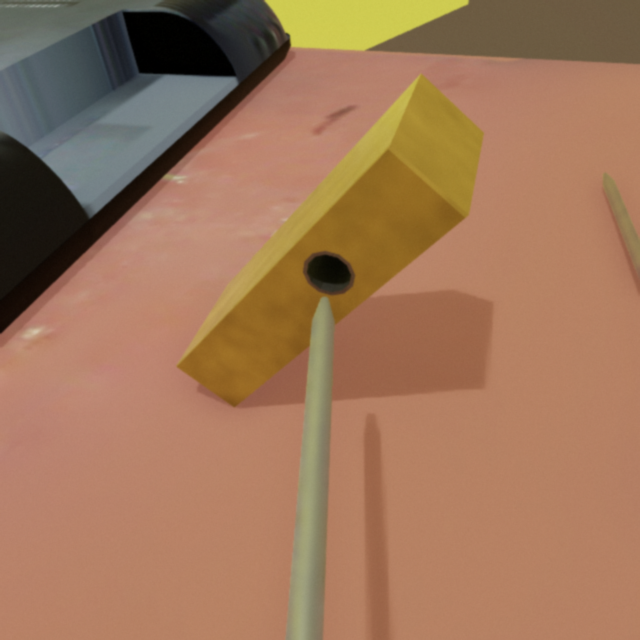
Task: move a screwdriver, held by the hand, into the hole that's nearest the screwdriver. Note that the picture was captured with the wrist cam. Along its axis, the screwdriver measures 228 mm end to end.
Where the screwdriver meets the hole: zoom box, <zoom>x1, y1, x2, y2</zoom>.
<zoom>240, 210, 440, 410</zoom>
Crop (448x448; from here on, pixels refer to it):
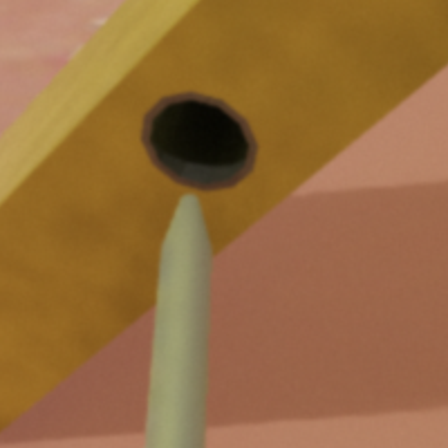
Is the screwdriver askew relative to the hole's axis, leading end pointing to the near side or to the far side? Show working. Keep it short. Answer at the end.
Leading end at (189, 201)
20 mm back along its center line: (179, 361)
If it were straight, that would be at (119, 365)
The difference has a component of 22.2 px to the near side
At about 9.09 px/mm, that's 22.2 / 9.09 = 2.4 mm
Its back end leans asin(2.4 / 20) = 7° that way, so its leading end points to the far side
Answer: Far side
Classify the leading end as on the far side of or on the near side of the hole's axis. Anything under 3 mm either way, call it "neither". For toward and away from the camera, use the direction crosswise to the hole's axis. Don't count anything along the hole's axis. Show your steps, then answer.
Leading end at (189, 201), hole at (198, 142)
Gap along the axis ≈ 9.1 mm
Pushed straight in, it lands at (216, 139)
Its miss has a component of 10.1 px to the near side
Scale that way ≈ 8.72 px/mm
Offset = 10.1 / 8.72 = 1.2 mm
Answer: neither
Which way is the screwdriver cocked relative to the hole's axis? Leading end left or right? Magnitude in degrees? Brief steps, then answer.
Leading end at (189, 201)
20 mm back along its center line: (179, 361)
If it were straight, that would be at (119, 365)
The difference has a component of 53.5 px right
At about 13.57 px/mm, that's 53.5 / 13.57 = 3.9 mm
Its back end leans asin(3.9 / 20) = 11° that way, so its leading end points left
Answer: Left, 11 degrees
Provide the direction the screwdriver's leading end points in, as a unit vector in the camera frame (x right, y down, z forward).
[0.04, -0.61, 0.79]
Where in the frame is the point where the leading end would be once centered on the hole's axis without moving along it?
(171, 204)
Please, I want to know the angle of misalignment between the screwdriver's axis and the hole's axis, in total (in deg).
13 degrees
